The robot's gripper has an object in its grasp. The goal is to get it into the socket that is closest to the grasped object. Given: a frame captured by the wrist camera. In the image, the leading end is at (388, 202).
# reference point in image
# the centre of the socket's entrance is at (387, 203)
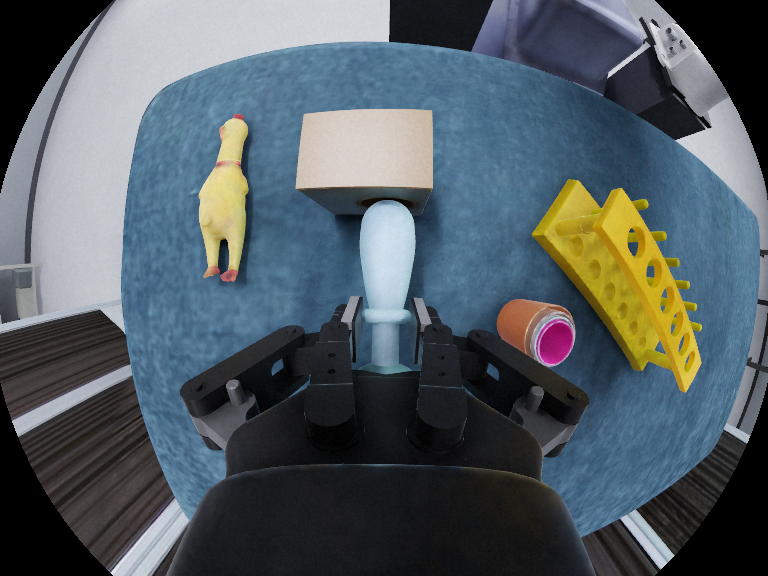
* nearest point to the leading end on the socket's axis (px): (387, 206)
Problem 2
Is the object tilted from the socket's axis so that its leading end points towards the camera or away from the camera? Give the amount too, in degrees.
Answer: 12 degrees away
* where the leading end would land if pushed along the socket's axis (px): (388, 199)
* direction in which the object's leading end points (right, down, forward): [0.02, -0.99, 0.11]
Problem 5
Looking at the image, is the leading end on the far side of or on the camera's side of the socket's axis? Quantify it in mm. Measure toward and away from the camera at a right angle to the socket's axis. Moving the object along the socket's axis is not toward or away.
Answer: Unclear from this view: probably between 17.0 mm to the camera's side and 4.0 mm to the camera's side. A closer look or another angle would help.
